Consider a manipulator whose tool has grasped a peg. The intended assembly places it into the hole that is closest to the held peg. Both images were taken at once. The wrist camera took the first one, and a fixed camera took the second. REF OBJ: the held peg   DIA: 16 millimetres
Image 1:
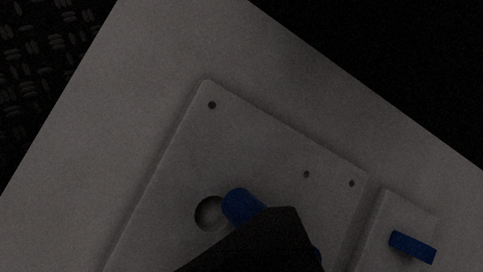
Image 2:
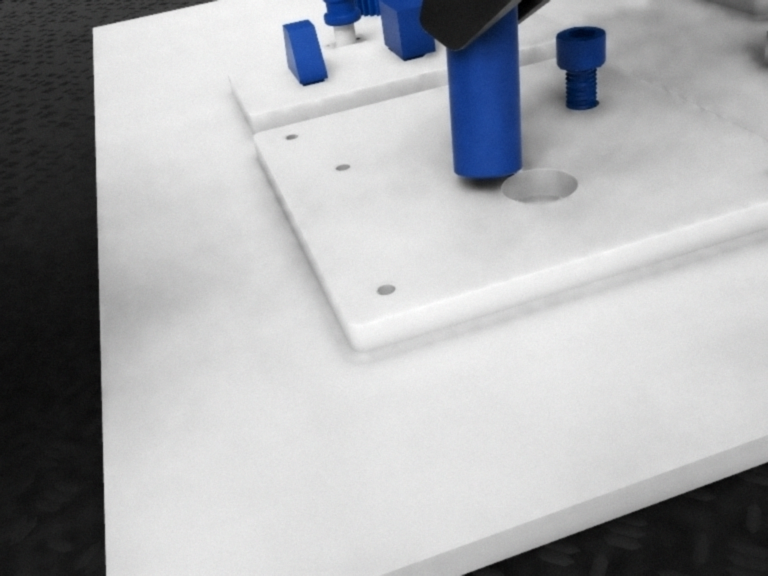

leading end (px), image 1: (236, 203)
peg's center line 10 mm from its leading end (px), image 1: (246, 212)
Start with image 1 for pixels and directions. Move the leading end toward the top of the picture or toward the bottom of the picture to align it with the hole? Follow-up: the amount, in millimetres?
down, 5 mm
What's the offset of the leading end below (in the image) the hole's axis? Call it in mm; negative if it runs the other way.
-5
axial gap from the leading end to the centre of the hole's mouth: 3 mm
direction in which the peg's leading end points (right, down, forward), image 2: [0.09, 0.93, 0.35]
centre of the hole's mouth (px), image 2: (539, 185)
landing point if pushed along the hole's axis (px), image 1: (234, 201)
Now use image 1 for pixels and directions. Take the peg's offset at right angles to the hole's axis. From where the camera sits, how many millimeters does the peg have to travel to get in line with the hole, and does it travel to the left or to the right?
11 mm, to the left
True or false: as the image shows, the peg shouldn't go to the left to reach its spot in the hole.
False
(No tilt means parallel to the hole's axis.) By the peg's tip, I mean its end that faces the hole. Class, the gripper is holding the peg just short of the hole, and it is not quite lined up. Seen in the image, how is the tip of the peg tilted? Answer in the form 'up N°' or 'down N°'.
up 10.5°
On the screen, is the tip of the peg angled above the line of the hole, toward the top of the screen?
Yes
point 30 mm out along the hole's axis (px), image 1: (231, 238)
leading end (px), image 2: (488, 170)
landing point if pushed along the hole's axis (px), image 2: (489, 183)
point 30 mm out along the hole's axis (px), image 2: (534, 57)
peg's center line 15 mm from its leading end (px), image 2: (484, 105)
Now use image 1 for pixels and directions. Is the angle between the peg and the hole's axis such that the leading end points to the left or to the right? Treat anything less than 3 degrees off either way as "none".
left
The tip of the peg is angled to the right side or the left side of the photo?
It is angled to the left side.
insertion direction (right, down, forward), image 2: [0.14, 0.83, 0.54]
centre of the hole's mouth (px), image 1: (213, 214)
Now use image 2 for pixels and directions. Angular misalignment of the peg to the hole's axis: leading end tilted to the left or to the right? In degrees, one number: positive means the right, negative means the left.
-1.2
